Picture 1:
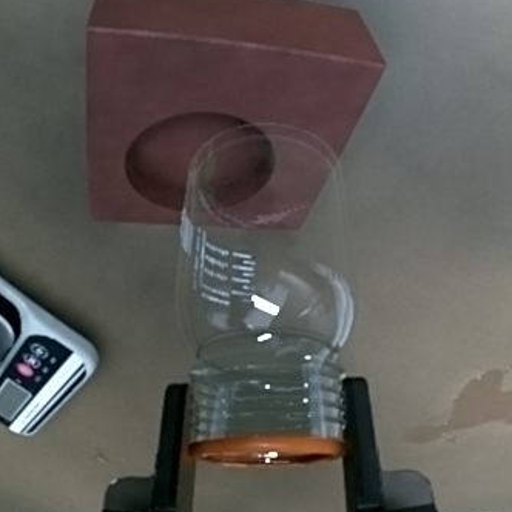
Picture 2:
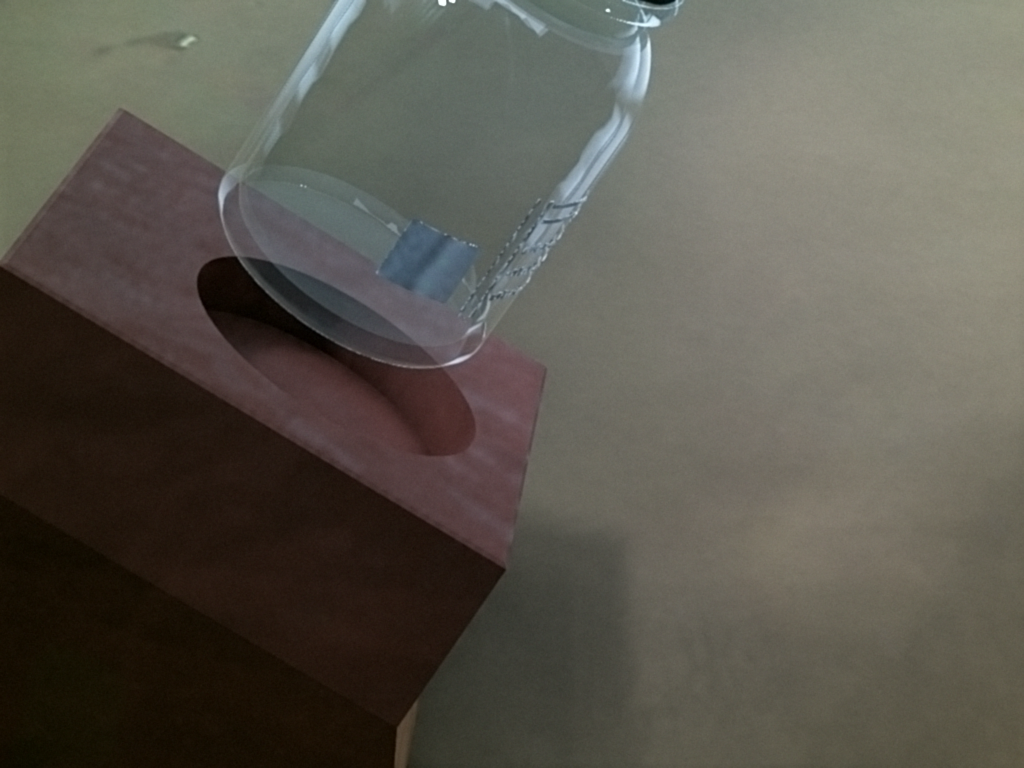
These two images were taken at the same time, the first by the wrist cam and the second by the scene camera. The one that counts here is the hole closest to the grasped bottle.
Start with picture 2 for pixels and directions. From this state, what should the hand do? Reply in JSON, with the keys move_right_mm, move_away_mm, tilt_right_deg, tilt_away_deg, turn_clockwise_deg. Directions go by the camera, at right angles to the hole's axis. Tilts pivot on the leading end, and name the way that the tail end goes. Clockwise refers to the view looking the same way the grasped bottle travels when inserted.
{"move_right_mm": 6.9, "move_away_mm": -22.7, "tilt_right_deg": -1, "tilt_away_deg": 7, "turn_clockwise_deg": 0}
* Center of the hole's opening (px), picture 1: (200, 167)
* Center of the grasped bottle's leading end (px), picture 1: (264, 173)
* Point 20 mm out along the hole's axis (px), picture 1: (202, 211)
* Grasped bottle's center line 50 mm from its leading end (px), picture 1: (266, 296)
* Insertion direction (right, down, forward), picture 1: [-0.10, -0.76, 0.64]
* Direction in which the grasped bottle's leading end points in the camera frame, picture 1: [0.01, -0.76, 0.65]
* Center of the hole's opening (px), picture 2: (338, 354)
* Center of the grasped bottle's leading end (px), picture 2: (344, 273)
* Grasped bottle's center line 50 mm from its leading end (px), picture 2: (487, 61)
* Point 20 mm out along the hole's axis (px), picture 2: (396, 263)
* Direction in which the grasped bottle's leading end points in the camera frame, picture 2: [-0.53, 0.72, 0.45]
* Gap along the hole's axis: 5 mm
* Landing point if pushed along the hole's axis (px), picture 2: (330, 295)
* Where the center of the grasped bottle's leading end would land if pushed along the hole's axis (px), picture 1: (263, 162)
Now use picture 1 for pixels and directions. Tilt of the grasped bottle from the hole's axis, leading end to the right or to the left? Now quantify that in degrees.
Right, 7 degrees
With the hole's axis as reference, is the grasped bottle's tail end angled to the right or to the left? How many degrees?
Left, 7 degrees
